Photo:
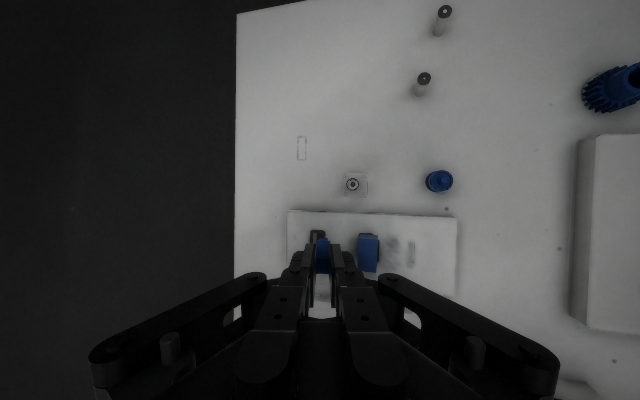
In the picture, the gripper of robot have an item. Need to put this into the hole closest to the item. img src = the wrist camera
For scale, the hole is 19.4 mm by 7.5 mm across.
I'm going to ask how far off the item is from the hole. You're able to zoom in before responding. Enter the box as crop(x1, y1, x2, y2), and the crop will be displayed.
crop(270, 200, 370, 300)
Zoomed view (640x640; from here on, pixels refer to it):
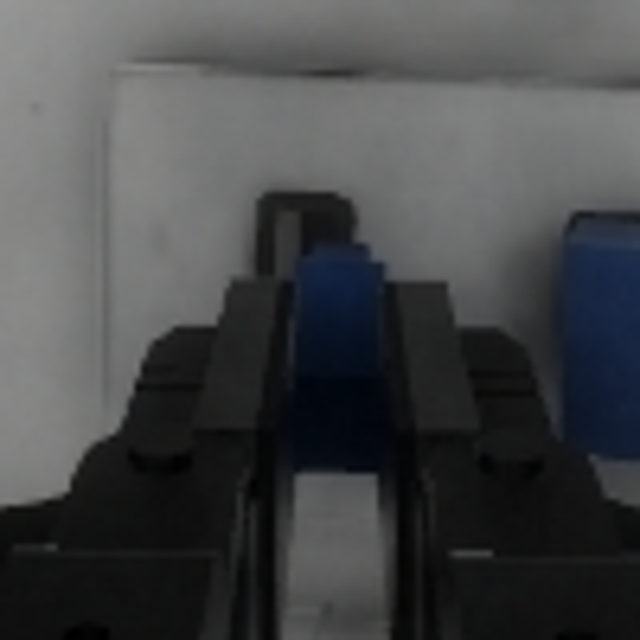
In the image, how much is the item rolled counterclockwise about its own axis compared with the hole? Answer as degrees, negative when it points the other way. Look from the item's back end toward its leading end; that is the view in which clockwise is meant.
-1.7
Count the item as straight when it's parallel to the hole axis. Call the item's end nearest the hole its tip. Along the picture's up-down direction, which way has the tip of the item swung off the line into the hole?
Upward
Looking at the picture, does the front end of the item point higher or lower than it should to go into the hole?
higher
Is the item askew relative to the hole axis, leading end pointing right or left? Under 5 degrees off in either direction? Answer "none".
Left
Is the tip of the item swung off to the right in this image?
No.
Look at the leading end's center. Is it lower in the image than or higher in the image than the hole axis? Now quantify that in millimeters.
1.8 mm lower
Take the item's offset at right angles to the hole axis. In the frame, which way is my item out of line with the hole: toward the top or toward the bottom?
bottom
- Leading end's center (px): [337, 319]
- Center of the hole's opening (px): [304, 295]
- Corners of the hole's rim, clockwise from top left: [274, 208], [337, 212], [334, 382], [271, 376]
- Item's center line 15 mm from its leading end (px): [337, 374]
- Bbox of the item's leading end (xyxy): [306, 241, 369, 396]
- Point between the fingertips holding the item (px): [337, 400]
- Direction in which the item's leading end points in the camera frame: [0.01, -0.17, 0.99]
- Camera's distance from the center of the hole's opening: 18.0 cm
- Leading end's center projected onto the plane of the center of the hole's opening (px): [344, 313]
